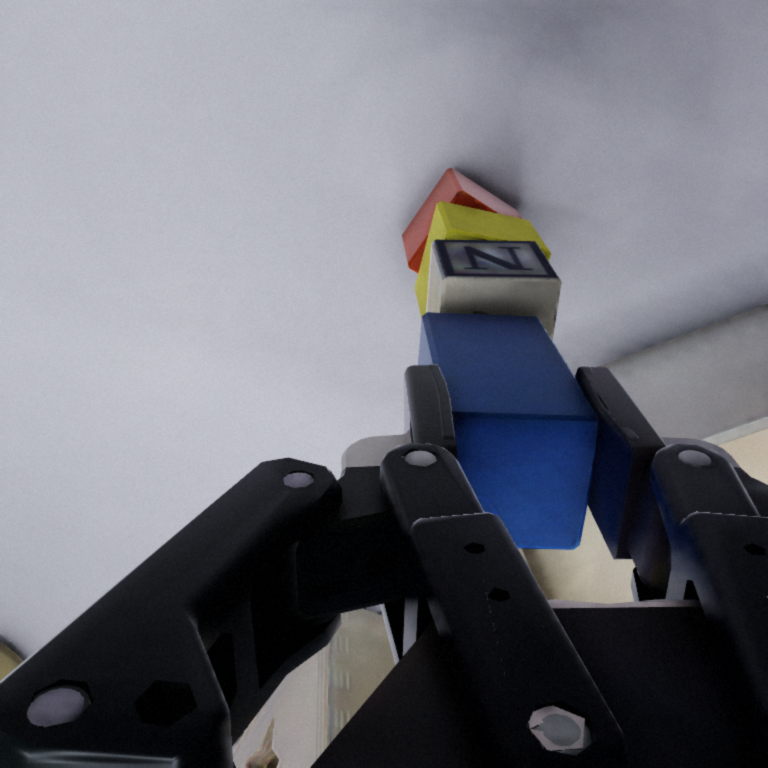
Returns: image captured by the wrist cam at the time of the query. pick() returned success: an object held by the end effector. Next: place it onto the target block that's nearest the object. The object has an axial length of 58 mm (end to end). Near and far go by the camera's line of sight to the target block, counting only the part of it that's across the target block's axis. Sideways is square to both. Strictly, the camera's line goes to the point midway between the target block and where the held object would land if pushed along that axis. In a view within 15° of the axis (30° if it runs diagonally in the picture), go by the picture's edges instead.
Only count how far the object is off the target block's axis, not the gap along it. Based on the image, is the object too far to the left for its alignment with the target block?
Yes
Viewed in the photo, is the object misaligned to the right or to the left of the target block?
Left
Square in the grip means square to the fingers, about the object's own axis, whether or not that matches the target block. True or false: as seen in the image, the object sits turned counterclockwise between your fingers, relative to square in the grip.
False
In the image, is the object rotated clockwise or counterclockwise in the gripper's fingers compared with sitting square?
clockwise
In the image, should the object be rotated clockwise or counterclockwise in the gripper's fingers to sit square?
counterclockwise
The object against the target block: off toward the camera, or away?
away
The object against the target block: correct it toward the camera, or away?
toward the camera
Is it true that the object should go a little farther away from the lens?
No
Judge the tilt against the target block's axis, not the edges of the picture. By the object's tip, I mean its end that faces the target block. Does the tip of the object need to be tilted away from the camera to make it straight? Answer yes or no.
no
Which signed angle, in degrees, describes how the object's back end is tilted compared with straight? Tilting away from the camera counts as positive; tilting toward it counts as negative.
-5°
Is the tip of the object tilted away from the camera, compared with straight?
Yes
